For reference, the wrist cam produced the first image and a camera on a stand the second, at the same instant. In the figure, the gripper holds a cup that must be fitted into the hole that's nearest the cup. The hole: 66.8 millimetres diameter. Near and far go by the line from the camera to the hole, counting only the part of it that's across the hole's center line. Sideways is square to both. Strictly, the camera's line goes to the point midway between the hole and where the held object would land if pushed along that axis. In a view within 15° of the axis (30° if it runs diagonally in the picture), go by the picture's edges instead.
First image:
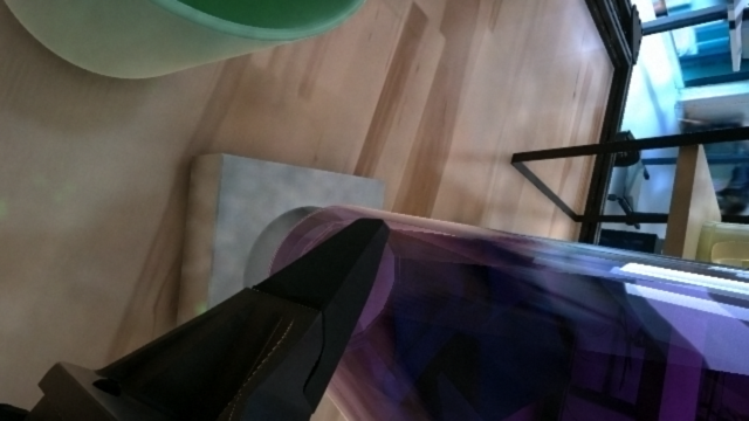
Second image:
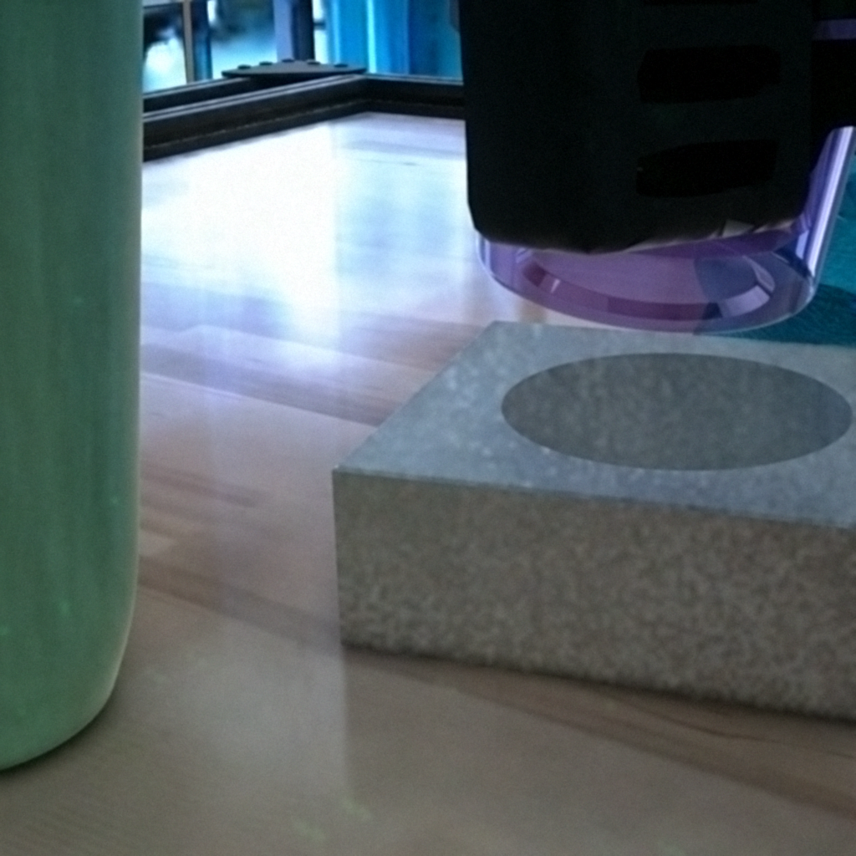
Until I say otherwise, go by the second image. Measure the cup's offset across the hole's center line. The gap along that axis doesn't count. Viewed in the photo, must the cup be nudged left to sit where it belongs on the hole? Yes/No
No
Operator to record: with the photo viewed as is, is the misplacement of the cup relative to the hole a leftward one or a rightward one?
Leftward
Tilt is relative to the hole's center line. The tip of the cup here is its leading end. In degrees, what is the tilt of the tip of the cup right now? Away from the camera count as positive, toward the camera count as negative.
+5°
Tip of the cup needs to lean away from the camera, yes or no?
No
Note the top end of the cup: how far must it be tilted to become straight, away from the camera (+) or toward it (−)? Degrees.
5°
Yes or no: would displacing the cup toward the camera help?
No
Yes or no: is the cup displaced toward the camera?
Yes
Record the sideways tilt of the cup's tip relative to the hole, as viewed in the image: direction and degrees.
Left, 6°
